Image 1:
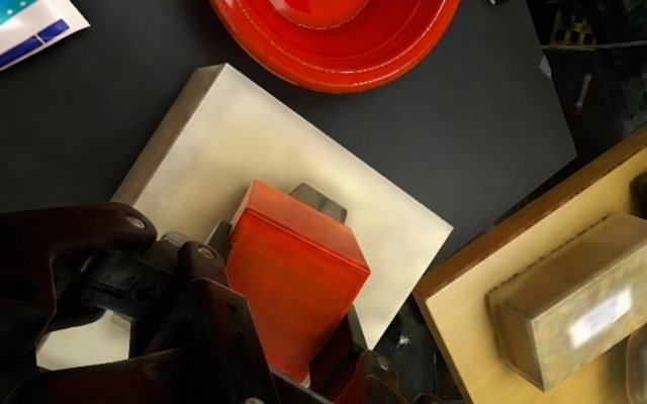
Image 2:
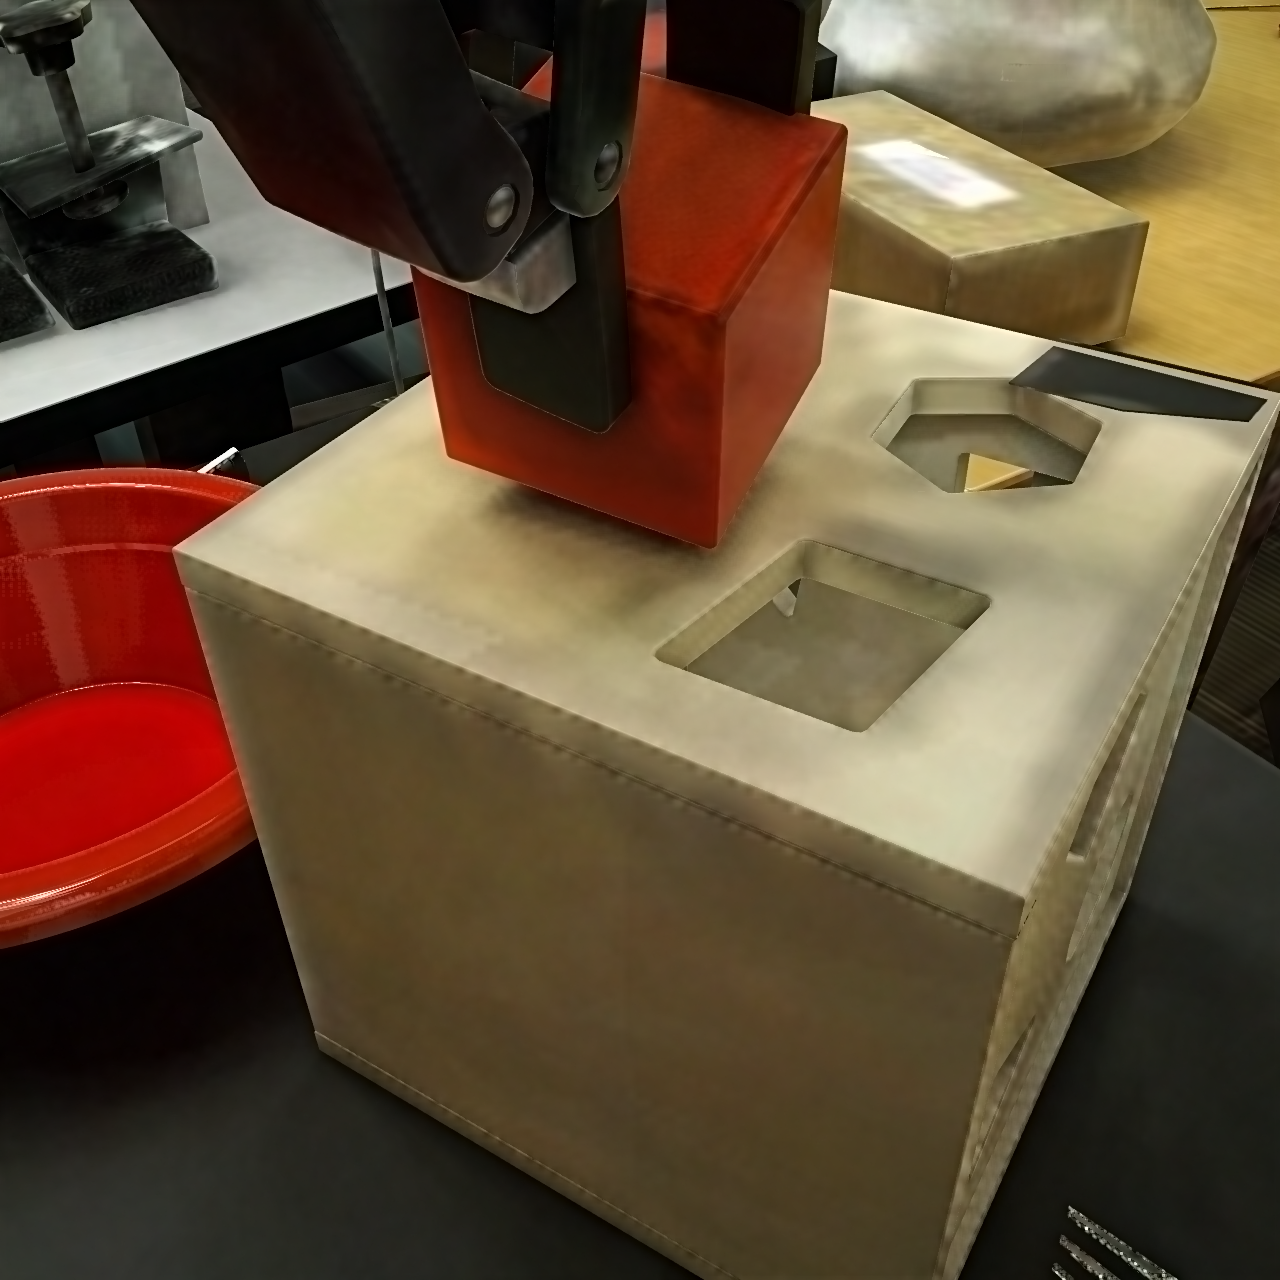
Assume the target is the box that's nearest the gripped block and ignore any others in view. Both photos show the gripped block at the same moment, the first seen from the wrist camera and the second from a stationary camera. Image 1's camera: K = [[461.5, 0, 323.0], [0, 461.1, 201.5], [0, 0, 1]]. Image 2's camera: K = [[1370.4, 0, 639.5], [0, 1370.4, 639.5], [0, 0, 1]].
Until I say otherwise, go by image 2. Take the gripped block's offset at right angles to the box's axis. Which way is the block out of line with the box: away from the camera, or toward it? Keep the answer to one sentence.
It is out of line toward the camera.
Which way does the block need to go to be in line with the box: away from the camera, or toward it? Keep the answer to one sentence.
It needs to go away from the camera.
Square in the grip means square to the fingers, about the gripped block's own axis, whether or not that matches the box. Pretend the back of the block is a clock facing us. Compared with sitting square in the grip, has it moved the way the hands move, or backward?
It has moved backward, 7°.
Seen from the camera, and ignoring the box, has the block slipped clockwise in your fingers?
No
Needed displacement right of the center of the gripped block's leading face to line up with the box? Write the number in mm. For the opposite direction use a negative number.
21.3
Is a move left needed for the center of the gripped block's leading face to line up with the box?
no
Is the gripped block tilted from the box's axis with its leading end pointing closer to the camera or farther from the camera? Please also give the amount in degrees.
farther, 15°
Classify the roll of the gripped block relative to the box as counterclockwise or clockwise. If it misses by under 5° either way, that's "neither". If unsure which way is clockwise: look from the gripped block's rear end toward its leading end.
counterclockwise
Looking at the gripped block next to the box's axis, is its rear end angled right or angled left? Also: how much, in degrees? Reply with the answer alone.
right, 1°
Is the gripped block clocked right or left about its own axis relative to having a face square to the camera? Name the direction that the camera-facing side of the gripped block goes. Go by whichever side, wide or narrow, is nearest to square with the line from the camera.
left
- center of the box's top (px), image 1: [270, 287]
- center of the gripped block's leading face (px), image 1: [277, 251]
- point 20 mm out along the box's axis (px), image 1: [282, 307]
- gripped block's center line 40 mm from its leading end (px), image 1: [275, 293]
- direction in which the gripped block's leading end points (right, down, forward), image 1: [-0.08, -0.25, 0.97]
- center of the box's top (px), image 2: [764, 464]
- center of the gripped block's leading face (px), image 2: [637, 410]
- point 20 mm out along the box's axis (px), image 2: [768, 358]
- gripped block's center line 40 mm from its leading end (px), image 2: [632, 207]
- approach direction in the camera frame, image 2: [0.02, 0.77, 0.63]
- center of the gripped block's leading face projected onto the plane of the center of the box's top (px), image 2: [639, 468]
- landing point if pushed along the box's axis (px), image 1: [270, 242]
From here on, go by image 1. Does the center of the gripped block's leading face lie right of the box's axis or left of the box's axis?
right
